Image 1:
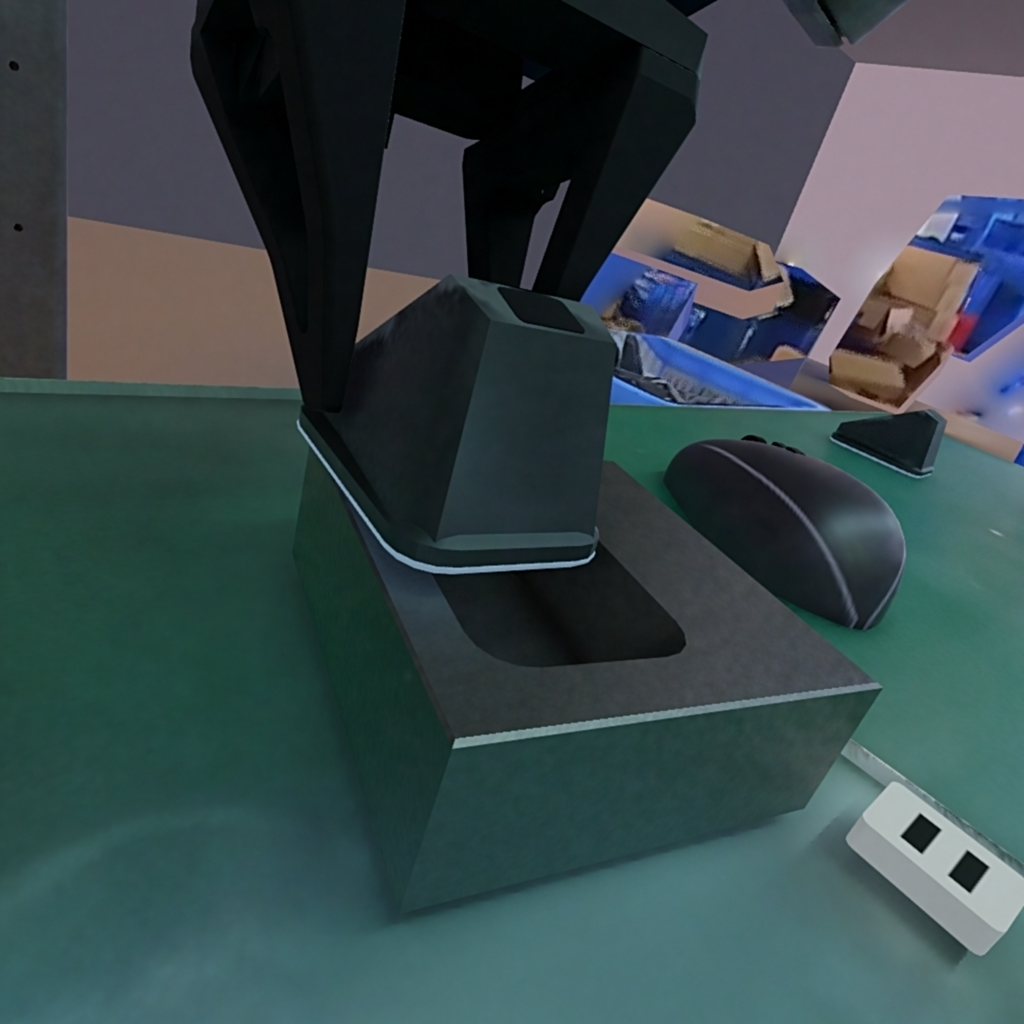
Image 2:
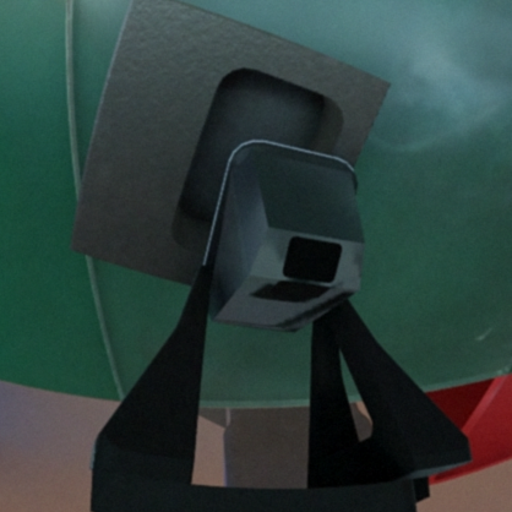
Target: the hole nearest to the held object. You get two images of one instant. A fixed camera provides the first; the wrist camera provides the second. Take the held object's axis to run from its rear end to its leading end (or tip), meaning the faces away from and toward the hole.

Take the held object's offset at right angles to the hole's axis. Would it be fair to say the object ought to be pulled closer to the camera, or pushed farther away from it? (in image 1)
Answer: pulled

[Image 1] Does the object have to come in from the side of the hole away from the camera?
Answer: Yes

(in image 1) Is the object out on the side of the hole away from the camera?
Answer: Yes

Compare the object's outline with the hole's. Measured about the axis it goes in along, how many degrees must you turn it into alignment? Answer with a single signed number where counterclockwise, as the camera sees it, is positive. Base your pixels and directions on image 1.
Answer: -6 degrees

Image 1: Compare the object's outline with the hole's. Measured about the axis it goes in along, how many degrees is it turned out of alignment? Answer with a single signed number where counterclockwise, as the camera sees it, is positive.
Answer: +6 degrees

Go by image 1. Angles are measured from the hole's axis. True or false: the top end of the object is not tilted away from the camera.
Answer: False

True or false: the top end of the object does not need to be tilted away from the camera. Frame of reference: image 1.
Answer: True

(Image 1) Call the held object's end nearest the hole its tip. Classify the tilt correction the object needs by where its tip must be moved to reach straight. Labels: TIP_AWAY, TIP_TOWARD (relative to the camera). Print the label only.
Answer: TIP_AWAY

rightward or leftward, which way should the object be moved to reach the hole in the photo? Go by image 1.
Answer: rightward

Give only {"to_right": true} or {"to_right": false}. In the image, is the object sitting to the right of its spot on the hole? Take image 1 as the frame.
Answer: {"to_right": false}

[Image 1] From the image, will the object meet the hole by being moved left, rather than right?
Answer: No
